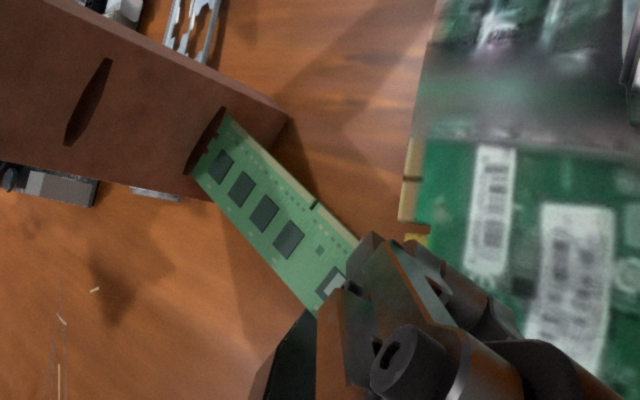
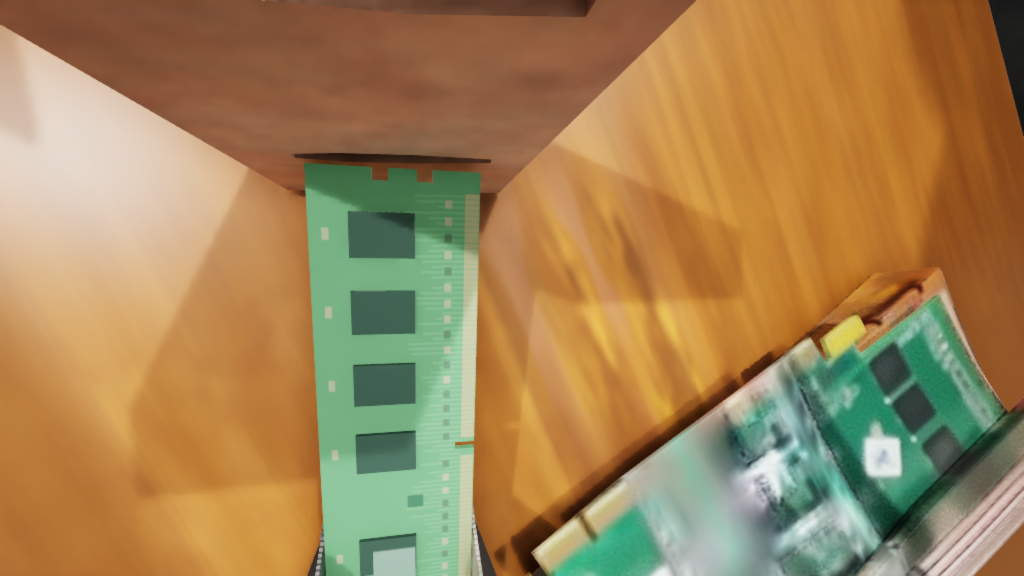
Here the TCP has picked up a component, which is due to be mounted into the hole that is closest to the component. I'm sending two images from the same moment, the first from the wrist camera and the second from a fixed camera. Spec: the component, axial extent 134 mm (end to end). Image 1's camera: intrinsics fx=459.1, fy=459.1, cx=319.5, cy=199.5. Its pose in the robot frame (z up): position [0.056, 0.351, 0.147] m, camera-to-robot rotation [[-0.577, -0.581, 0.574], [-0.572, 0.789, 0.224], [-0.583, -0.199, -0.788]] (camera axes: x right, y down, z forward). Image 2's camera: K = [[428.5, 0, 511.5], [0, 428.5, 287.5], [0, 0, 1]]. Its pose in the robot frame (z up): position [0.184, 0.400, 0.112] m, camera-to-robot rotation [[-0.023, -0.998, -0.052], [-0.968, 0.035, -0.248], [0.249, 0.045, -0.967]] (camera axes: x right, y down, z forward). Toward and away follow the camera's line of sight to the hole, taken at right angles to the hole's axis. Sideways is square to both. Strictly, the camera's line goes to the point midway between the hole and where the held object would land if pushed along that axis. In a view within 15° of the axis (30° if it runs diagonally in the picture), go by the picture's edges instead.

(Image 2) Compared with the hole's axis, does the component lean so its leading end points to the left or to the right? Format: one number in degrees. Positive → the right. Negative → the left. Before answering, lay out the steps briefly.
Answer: Leading end at [396, 167]
50 mm back along its center line: [396, 426]
If it were straight, that would be at [406, 443]
The difference has a component of 10.0 px to the left
At about 5.43 px/mm, that's 10.0 / 5.43 = 1.8 mm
Its back end leans asin(1.8 / 50) = 2° that way, so its leading end points to the right
=> 2
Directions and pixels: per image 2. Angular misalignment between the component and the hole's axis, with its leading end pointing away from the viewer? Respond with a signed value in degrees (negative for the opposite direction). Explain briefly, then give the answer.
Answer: If it were straight, the component would be seen about 77° from end-on
It's seen about 86° from end-on
Its back end leans 86 - 77 = 9° away from the viewer, so its leading end points toward the viewer
=> -9
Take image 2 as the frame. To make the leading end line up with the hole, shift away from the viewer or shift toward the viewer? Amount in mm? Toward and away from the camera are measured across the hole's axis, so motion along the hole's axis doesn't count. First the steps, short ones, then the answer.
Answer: Image 2: leading end at [396, 167], hole at [396, 159]
Image 1: leading end at [209, 144], hole at [204, 141]
Let g be the gap along the axis, d the offset away from image 2's camera, and s the offset to the right in image 2
s ≈ -0.1 mm
In image 2 it looks 1.4 mm out along the axis: 0.97 g + 0.24 d = 1.4
In image 1 it looks 2.0 mm out along the axis: 0.65 g + 0.7 d - 0.3 s = 2.0
Solving: g = 1.0 mm, d = 1.9 mm
=> toward, 1.9 mm
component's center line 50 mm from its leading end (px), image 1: [283, 226]
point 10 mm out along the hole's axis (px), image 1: [215, 154]
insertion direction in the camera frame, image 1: [-0.58, -0.58, 0.57]
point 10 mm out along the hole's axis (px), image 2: [398, 217]
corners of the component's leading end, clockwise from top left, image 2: [303, 160], [480, 172], [479, 173], [305, 161]
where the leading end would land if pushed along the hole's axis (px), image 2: [396, 161]
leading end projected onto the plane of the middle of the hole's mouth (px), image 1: [208, 143]
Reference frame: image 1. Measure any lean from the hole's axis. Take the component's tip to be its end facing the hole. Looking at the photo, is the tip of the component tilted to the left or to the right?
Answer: To the left.
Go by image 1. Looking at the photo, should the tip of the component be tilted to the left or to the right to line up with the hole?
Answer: To the right.
